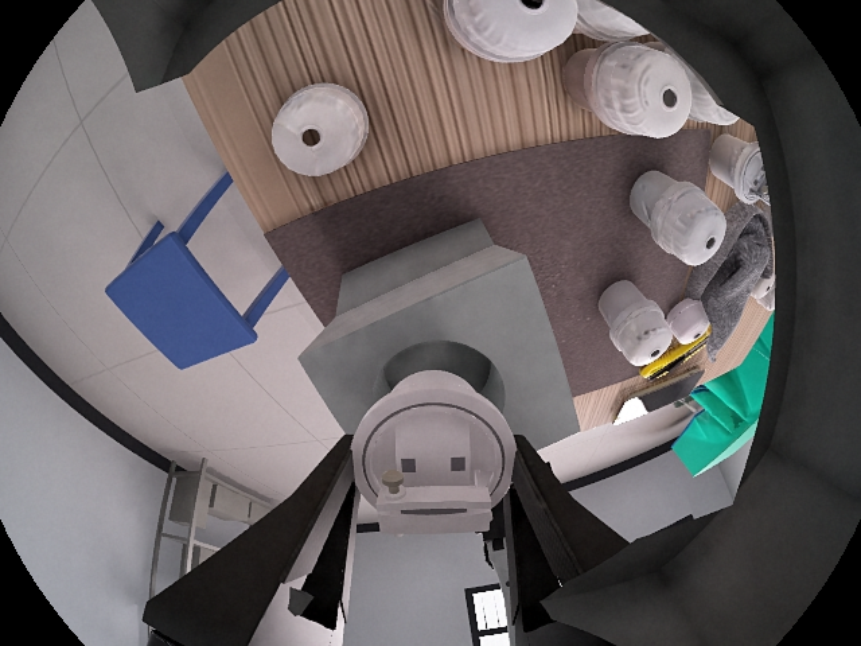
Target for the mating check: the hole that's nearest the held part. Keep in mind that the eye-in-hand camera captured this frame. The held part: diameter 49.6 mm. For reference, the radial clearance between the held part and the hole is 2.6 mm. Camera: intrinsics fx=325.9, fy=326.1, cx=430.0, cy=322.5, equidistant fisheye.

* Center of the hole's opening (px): (439, 403)
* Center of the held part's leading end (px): (433, 416)
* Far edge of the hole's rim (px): (440, 454)
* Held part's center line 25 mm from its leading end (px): (433, 446)
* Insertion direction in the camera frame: [0.00, -0.29, 0.96]
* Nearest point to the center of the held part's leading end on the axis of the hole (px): (439, 409)
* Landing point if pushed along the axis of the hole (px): (433, 410)
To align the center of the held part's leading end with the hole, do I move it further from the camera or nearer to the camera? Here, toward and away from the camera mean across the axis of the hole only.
Nearer
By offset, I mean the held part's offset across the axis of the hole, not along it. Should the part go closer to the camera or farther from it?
Closer
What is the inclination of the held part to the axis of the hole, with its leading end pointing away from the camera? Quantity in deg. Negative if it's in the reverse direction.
+10
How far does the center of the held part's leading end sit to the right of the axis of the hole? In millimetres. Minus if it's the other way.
-2.4
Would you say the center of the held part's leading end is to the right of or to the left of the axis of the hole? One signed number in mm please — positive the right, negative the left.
-2.4
